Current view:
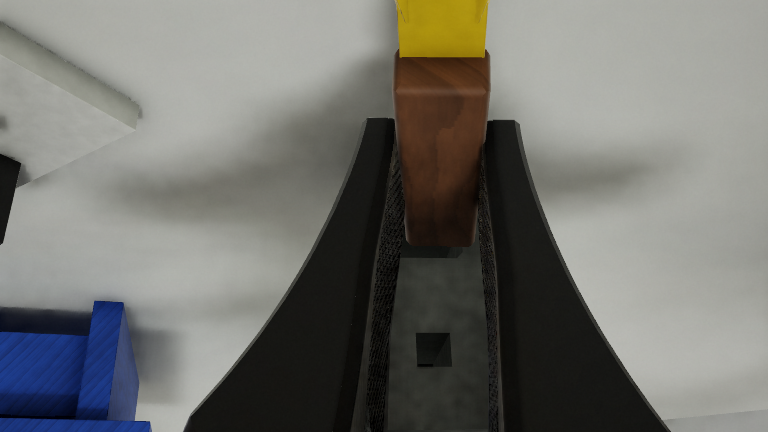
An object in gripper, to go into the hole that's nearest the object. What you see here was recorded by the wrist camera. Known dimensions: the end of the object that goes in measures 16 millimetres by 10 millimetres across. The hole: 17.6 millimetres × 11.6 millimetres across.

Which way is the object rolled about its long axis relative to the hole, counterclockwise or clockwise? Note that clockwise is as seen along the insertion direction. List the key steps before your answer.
Across its leading end, its midline runs from [406, 228] to [474, 230]
Matched to the hole, that would run from [406, 231] to [474, 227]
So it's rolled about 5° clockwise
Answer: clockwise
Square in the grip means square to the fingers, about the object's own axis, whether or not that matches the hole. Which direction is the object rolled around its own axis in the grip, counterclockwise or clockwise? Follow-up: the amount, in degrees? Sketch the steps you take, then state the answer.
Across its leading end, its midline runs from [406, 228] to [474, 230]
Square in the fingers, that would run from [406, 228] to [474, 230]
So it's rolled about 0°
Answer: 0°
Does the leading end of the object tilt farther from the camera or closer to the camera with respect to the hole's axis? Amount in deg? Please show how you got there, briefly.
Leading end at [440, 229]
50 mm back along its center line: [441, 109]
If it were straight, that would be at [484, 106]
The difference has a component of 13.6 px closer to the camera
At about 4.58 px/mm, that's 13.6 / 4.58 = 3.0 mm
Its back end leans asin(3.0 / 50) = 3° that way, so its leading end points farther from the camera
Answer: 3° farther
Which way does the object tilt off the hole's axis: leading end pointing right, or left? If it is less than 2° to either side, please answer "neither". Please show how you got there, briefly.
Leading end at [440, 229]
50 mm back along its center line: [441, 109]
If it were straight, that would be at [484, 106]
The difference has a component of 39.5 px left
At about 5.66 px/mm, that's 39.5 / 5.66 = 7.0 mm
Its back end leans asin(7.0 / 50) = 8° that way, so its leading end points right
Answer: right
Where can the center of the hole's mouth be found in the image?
[427, 236]
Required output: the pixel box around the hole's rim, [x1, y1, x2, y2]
[391, 215, 463, 258]
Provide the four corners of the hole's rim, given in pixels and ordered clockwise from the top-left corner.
[391, 215], [460, 216], [463, 258], [393, 257]
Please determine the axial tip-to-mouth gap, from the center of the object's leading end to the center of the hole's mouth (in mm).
10.5
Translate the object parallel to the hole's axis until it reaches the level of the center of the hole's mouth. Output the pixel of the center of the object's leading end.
[434, 247]
